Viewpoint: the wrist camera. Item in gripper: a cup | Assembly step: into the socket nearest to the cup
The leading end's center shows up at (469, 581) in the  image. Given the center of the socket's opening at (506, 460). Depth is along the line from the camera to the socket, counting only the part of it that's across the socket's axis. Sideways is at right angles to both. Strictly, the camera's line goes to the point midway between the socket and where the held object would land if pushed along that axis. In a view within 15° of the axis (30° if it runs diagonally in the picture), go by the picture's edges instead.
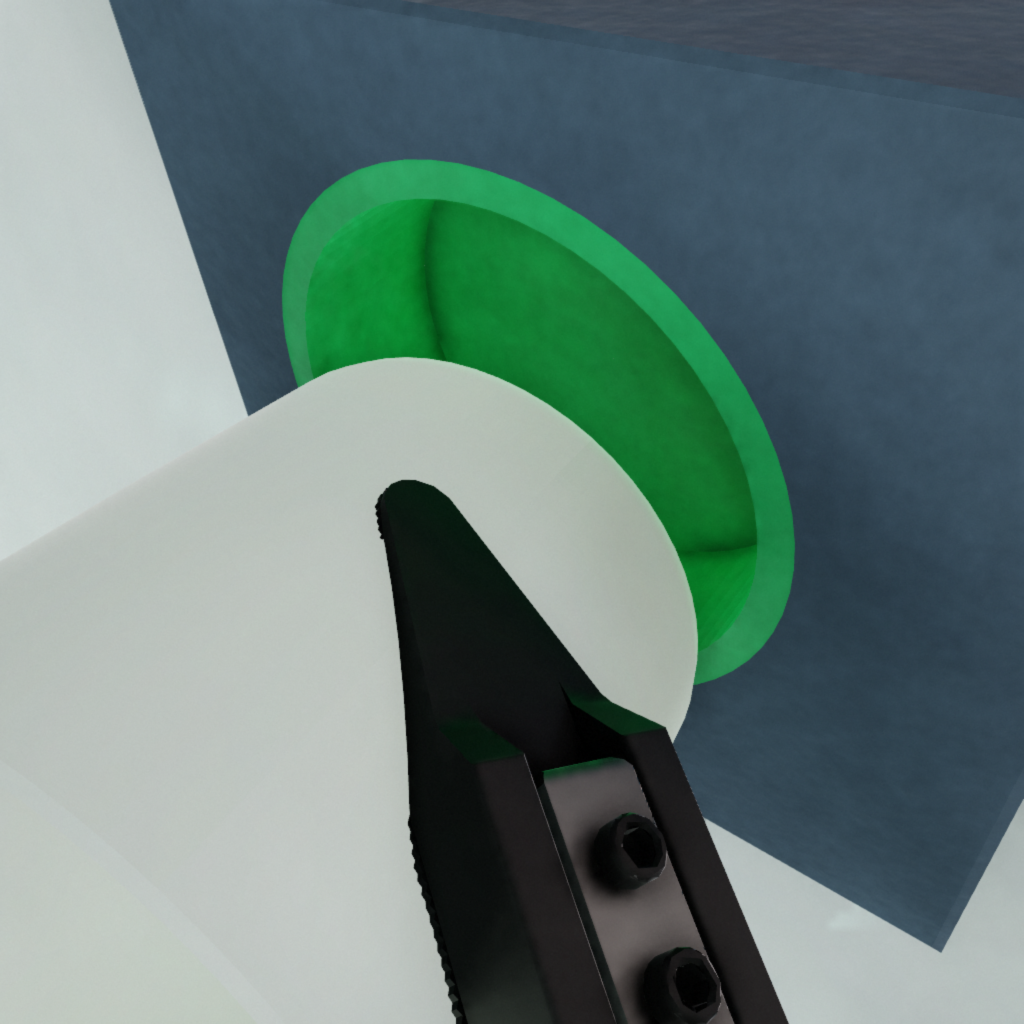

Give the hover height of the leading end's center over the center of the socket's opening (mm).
9.7 mm
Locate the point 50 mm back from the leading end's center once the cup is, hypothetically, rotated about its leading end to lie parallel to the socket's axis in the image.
(225, 830)
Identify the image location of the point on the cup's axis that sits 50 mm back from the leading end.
(249, 814)
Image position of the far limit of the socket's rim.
(419, 553)
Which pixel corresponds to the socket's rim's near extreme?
(644, 310)
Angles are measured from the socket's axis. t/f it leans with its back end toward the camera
true
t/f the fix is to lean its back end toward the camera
false
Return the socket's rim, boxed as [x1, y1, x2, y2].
[305, 198, 755, 663]
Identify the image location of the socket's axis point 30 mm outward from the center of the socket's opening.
(367, 591)
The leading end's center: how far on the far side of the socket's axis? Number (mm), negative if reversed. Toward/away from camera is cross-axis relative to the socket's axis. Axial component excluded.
15.8
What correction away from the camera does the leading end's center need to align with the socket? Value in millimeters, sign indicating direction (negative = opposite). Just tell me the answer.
-15.8
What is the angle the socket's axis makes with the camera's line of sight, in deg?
55 degrees
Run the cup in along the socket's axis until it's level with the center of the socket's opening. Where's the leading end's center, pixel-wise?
(506, 542)
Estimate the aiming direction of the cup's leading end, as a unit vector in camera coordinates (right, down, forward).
[0.48, -0.50, 0.72]
